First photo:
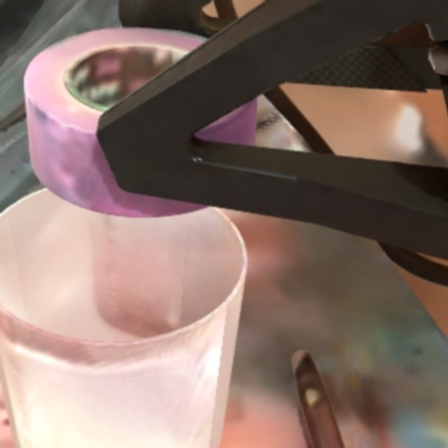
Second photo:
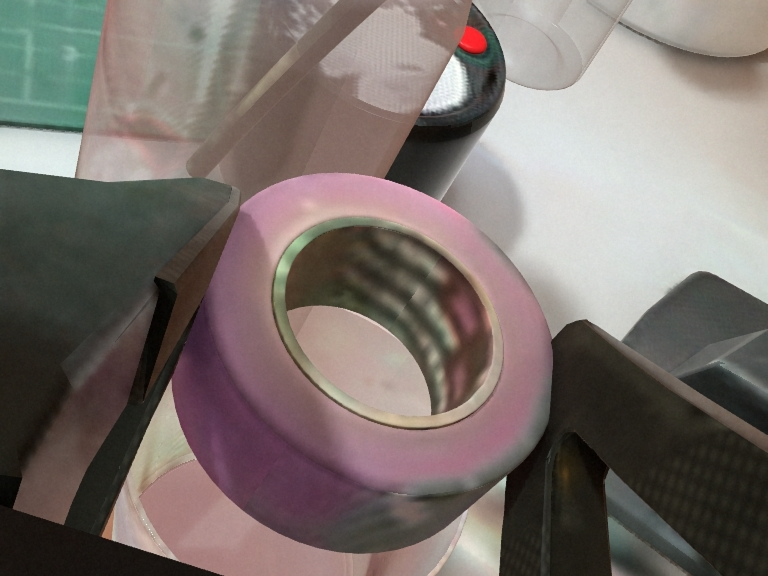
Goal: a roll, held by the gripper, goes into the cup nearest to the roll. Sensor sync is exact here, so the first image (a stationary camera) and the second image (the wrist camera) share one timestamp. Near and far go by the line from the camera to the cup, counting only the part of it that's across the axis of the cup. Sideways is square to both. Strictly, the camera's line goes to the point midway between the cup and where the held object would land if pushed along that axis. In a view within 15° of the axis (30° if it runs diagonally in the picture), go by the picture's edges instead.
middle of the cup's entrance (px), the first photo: [114, 254]
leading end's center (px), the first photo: [144, 156]
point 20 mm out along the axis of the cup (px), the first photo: [112, 176]
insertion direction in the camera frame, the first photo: [-0.14, 0.74, 0.66]
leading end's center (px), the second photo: [340, 388]
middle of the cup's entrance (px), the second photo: [307, 442]
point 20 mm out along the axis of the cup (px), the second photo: [347, 377]
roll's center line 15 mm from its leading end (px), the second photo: [386, 325]
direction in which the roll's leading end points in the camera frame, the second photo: [-0.38, 0.57, 0.73]
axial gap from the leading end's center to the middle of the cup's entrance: 0.026 m
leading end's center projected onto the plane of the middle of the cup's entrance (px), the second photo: [287, 475]
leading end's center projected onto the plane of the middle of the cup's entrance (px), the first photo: [145, 261]
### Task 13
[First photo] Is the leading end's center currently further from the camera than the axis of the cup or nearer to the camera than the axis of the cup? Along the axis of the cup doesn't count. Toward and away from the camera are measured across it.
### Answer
nearer
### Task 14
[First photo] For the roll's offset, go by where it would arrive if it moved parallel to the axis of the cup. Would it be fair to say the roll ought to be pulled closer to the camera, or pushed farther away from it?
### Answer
pushed
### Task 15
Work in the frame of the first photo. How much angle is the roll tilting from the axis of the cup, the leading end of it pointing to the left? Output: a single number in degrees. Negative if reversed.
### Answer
-1
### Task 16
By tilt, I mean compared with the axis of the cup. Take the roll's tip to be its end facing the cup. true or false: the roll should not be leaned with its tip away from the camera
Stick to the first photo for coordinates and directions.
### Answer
false
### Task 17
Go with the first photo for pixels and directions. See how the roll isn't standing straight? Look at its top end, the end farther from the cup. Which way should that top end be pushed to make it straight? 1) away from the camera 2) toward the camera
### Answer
2
